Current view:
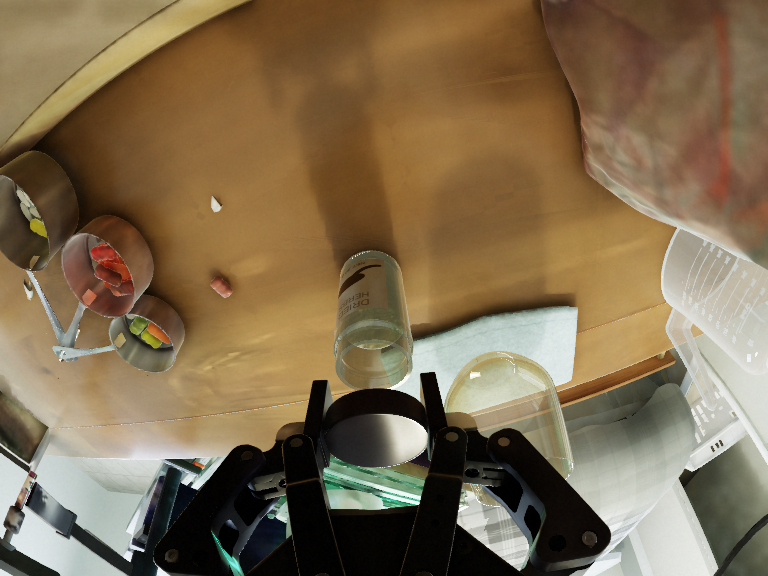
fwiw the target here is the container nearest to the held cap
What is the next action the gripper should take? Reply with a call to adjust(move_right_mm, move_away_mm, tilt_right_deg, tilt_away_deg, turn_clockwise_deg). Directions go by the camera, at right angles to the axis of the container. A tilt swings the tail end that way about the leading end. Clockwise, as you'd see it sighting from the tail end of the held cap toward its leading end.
adjust(0.0, 0.1, 0, 0, 0)
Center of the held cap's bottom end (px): (376, 420)
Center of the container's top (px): (374, 368)
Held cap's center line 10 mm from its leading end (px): (376, 439)
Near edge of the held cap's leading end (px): (374, 387)
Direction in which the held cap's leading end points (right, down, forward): [-0.04, -0.55, 0.84]
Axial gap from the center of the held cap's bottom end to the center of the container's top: 32.1 mm
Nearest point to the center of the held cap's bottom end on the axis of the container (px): (376, 420)
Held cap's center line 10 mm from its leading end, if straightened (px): (377, 439)
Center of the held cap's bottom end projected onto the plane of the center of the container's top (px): (374, 368)
